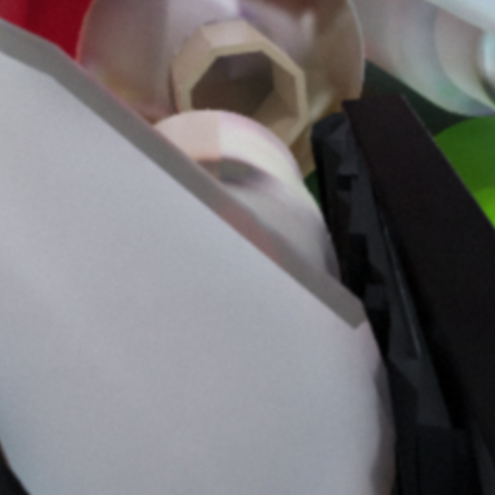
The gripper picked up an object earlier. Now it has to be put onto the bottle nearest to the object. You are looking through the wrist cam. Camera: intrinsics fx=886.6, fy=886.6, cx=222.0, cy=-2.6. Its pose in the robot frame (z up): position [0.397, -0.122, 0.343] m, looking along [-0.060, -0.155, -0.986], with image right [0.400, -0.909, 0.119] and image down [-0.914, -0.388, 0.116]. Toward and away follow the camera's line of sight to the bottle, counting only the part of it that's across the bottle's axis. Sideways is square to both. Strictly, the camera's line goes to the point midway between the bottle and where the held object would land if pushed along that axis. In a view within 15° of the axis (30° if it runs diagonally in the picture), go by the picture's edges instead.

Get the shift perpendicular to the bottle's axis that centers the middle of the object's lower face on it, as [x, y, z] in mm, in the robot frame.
[8.5, -5.5, 0.0]
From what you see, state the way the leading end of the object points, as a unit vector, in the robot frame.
[0.05, -0.07, -1.00]
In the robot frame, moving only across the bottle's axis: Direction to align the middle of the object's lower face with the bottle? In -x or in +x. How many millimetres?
8.5 mm +x
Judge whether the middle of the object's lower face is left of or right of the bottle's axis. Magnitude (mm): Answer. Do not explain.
10.0 mm left
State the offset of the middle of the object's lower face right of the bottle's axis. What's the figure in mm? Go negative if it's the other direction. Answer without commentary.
-10.0
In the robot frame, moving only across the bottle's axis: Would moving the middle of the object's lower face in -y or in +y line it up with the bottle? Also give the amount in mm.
5.5 mm -y
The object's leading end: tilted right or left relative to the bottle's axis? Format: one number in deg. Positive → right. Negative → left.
5
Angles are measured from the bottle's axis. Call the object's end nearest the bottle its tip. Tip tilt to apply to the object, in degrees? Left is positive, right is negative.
+5°
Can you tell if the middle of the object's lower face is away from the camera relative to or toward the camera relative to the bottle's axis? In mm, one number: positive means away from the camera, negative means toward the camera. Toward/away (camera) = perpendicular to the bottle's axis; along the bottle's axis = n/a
1.9
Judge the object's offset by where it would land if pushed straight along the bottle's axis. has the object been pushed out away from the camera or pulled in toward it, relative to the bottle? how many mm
pushed out away from the camera, 1.9 mm
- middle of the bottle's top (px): [245, 104]
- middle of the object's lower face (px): [207, 207]
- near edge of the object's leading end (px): [167, 117]
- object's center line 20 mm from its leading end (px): [210, 283]
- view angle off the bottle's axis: 16°
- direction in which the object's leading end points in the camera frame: [-0.03, -0.13, 0.99]
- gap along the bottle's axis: 27.2 mm
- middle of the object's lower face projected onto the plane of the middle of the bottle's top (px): [188, 143]
